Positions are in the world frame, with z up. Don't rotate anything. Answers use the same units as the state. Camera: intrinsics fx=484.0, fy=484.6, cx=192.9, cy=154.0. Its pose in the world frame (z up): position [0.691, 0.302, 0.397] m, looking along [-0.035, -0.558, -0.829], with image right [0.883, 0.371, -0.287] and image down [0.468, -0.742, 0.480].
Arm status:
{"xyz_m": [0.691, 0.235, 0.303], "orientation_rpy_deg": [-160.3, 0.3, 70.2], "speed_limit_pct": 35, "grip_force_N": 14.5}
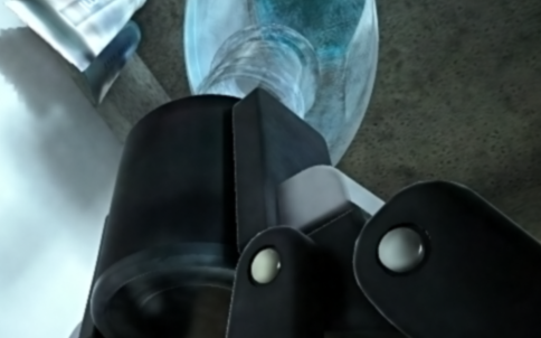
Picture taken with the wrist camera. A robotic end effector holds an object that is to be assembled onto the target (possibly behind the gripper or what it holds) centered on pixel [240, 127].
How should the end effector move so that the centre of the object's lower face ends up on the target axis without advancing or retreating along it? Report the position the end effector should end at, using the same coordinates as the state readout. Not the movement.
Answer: [0.695, 0.229, 0.303]
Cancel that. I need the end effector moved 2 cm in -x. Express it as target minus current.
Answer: [-0.020, 0.000, 0.000]
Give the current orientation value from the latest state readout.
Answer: [-160.3, 0.3, 70.2]
